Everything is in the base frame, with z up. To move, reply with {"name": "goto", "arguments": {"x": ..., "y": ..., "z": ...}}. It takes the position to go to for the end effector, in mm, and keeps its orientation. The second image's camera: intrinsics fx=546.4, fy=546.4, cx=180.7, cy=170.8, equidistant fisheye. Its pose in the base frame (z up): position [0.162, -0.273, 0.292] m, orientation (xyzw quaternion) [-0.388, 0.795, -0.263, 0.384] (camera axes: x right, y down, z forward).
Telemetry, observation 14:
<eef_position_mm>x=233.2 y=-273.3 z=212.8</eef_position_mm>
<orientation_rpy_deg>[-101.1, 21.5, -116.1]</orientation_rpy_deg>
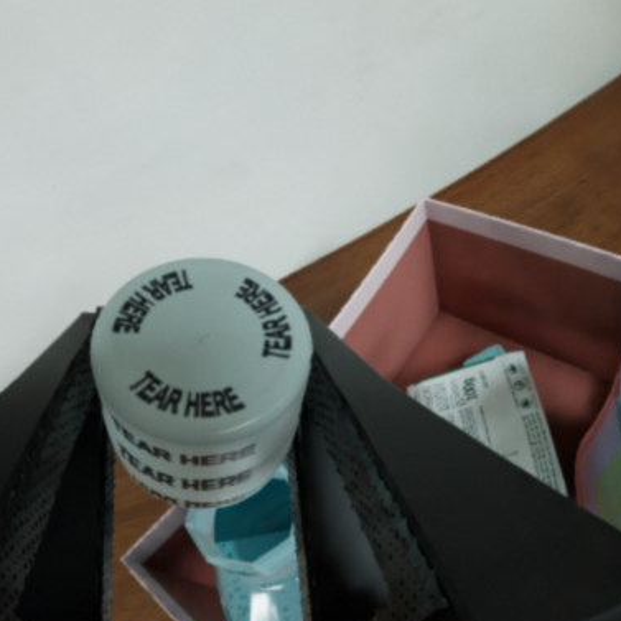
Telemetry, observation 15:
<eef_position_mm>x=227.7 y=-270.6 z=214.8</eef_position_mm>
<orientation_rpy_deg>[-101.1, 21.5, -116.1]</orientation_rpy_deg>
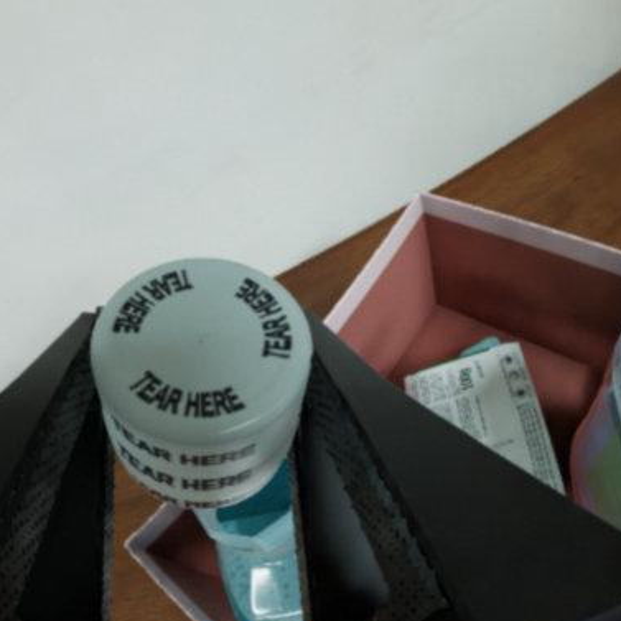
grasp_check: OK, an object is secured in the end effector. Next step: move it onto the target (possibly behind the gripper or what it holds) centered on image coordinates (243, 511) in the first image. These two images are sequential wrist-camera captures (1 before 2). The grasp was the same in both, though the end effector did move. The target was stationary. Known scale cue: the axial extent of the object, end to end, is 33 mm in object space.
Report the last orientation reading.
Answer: [-101.1, 21.5, -116.1]

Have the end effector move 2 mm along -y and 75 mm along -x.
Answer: {"name": "goto", "arguments": {"x": 152.7, "y": -272.6, "z": 214.8}}

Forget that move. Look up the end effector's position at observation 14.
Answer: x=233.2 y=-273.3 z=212.8
